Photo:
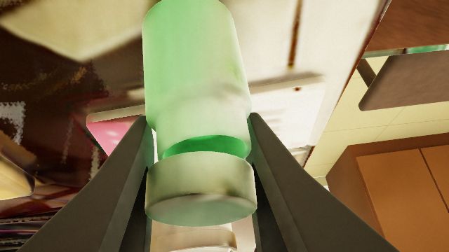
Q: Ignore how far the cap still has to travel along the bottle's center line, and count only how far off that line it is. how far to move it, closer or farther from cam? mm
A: closer, 7.7 mm

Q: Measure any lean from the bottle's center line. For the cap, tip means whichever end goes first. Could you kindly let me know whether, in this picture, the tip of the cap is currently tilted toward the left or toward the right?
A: The tip is tilted toward the right.

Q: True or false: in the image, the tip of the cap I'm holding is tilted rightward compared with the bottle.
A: True

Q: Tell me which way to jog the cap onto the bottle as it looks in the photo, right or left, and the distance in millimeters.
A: Right, 1.9 millimeters

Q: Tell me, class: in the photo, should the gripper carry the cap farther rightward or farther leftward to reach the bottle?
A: It should carry it farther rightward.

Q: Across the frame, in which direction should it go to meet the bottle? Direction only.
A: right
